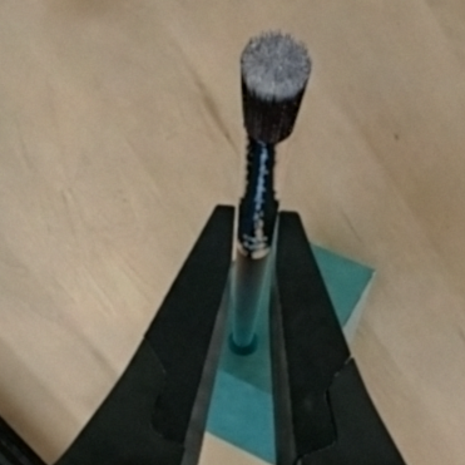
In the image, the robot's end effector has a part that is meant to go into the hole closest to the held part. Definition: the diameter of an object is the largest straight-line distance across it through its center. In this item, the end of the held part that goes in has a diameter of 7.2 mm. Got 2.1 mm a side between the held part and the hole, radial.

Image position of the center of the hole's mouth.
[243, 342]

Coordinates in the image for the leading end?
[242, 338]

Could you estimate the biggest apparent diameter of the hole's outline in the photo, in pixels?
33 px

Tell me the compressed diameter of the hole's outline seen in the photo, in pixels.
27 px

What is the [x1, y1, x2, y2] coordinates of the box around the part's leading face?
[233, 329, 251, 347]

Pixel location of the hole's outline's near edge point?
[242, 355]

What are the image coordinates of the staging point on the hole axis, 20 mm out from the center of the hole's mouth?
[246, 306]

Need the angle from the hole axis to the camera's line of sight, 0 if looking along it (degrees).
35 degrees

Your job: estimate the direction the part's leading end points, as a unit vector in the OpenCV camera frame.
[-0.09, 0.25, 0.96]

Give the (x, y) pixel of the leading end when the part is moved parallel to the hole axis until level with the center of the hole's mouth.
[242, 342]

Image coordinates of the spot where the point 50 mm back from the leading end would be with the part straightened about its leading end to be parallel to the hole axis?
[250, 233]

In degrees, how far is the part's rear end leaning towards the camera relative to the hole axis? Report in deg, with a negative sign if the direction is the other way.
21
